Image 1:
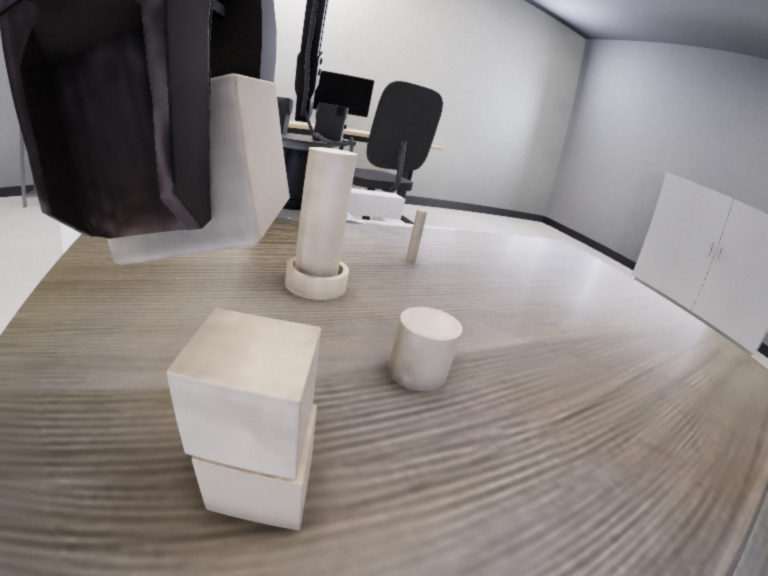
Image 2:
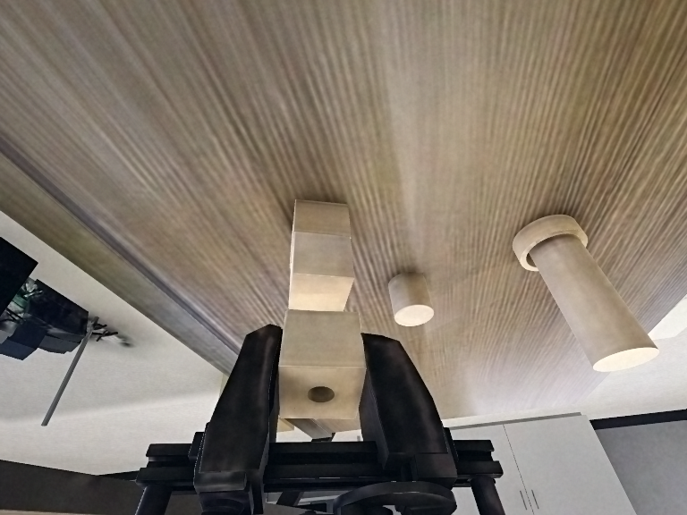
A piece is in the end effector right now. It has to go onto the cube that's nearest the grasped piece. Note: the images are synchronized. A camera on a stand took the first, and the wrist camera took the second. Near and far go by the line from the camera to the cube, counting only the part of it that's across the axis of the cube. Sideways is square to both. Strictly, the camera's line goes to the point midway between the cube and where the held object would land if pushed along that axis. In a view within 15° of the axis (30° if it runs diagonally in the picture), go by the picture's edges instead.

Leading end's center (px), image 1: (207, 229)
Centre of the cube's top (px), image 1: (250, 346)
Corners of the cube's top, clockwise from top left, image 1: (214, 305), (322, 325), (302, 401), (164, 370)
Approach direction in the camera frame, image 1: [-0.19, 0.89, 0.42]
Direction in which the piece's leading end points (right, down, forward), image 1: [0.08, 0.88, 0.47]
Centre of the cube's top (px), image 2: (319, 295)
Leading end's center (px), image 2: (320, 336)
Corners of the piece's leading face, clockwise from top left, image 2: (285, 307), (359, 310), (350, 360), (284, 359)
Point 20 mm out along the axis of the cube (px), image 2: (320, 331)
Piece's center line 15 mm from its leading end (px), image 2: (320, 365)
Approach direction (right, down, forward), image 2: [-0.06, -0.76, 0.65]
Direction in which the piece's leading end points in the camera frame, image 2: [-0.05, -0.56, 0.83]
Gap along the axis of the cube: 27.4 mm
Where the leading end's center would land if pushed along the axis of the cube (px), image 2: (319, 283)
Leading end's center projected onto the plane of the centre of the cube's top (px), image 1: (210, 341)
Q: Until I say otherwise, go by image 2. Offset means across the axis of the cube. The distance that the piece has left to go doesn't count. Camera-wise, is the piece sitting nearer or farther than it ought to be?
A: nearer
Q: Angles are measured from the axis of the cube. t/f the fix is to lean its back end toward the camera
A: false
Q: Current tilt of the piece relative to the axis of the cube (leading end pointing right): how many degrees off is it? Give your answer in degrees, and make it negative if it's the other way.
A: 1
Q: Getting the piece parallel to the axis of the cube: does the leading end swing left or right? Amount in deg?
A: 1 deg left
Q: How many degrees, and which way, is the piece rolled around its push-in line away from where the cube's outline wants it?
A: 4° counterclockwise.
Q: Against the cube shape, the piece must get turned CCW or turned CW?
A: CW
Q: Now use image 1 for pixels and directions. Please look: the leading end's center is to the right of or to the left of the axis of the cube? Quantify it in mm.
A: 9.5 mm left
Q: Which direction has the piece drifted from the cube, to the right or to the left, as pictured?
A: It has drifted to the left.
